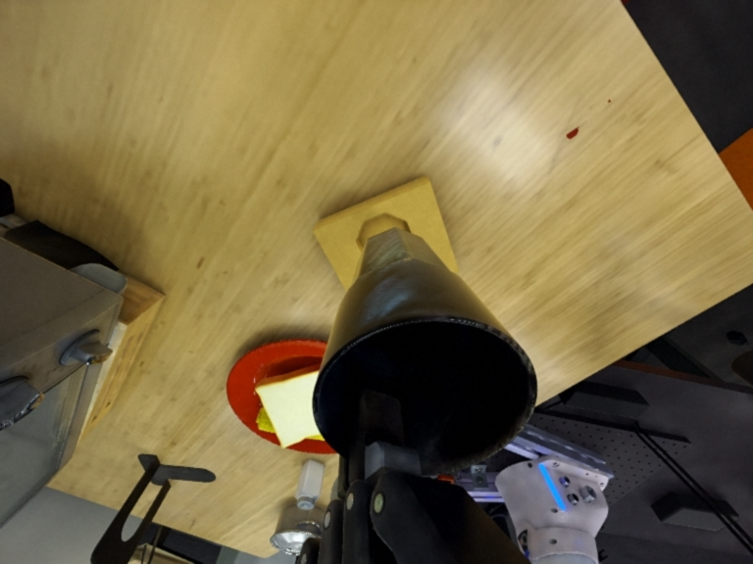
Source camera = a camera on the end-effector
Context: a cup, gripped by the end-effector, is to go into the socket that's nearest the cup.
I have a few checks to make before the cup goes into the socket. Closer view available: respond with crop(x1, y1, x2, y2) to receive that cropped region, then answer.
crop(220, 70, 670, 520)
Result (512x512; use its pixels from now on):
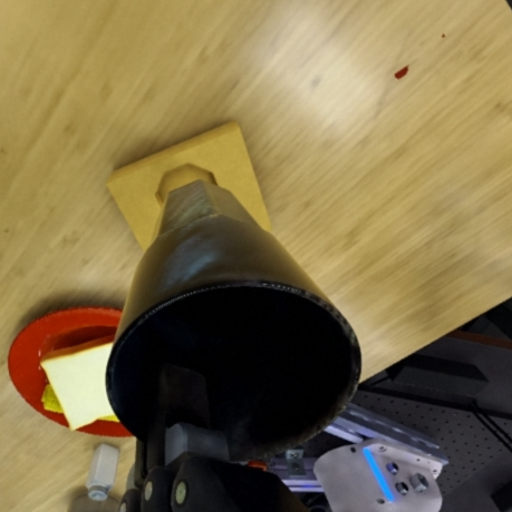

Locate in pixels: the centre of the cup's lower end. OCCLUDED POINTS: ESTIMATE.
[198, 219]

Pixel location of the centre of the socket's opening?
[188, 195]

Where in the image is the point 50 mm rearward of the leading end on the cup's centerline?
[206, 256]

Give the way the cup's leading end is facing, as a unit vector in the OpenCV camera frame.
[-0.02, -0.45, 0.89]

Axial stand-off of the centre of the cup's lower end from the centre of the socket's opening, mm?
Hard to tell from this far: probably 63 to 94 mm. A closer look would settle it.

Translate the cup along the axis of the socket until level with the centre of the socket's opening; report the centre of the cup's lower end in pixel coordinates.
[197, 177]

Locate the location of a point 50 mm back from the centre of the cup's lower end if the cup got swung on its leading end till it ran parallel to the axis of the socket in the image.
[200, 261]

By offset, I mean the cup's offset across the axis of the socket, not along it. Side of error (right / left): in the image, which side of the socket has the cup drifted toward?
Right

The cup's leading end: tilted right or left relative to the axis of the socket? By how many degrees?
Left, 3 degrees

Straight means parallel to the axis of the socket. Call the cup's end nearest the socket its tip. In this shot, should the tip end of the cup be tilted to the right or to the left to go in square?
It should be tilted to the right.

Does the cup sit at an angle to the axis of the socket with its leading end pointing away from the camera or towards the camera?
Away

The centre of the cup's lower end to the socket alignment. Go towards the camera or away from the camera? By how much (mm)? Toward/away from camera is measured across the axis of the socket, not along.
Away, 16.9 mm

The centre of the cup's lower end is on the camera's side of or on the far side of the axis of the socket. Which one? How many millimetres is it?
Camera's side, 16.9 mm
